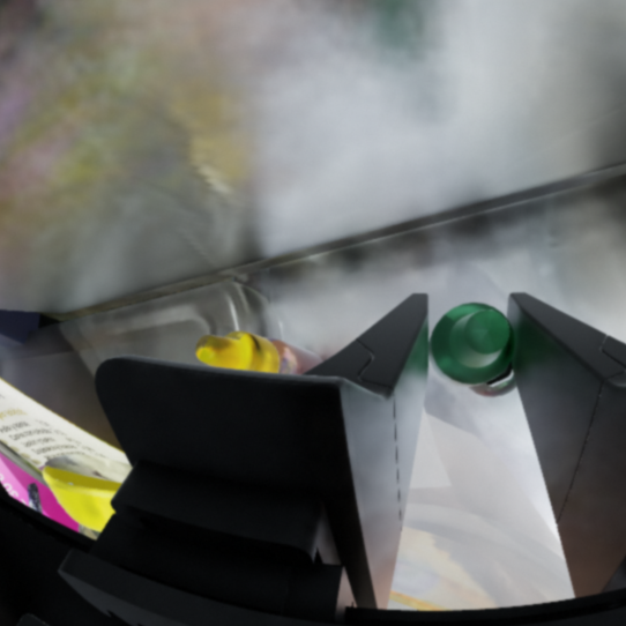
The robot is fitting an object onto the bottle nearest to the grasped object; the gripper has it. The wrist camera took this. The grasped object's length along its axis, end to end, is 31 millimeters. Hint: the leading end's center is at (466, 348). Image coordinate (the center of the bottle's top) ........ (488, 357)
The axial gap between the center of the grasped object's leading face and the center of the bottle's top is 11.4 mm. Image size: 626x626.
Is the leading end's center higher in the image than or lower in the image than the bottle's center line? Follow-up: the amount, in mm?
higher, 1.2 mm
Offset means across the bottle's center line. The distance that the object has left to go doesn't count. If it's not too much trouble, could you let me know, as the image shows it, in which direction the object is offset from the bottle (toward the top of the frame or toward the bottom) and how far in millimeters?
Toward the top of the frame, 1.2 mm
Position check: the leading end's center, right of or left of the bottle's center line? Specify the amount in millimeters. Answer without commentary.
left, 4.6 mm
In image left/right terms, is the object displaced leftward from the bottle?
Yes
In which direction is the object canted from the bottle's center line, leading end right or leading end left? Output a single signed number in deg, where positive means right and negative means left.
-14
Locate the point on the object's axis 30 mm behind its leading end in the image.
(480, 329)
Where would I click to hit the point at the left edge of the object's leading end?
(427, 349)
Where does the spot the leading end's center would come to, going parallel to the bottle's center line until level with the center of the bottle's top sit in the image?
(472, 353)
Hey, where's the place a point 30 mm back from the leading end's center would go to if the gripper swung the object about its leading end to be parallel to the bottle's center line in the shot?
(443, 329)
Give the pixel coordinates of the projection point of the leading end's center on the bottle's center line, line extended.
(484, 352)
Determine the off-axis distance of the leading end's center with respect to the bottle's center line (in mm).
4.7 mm
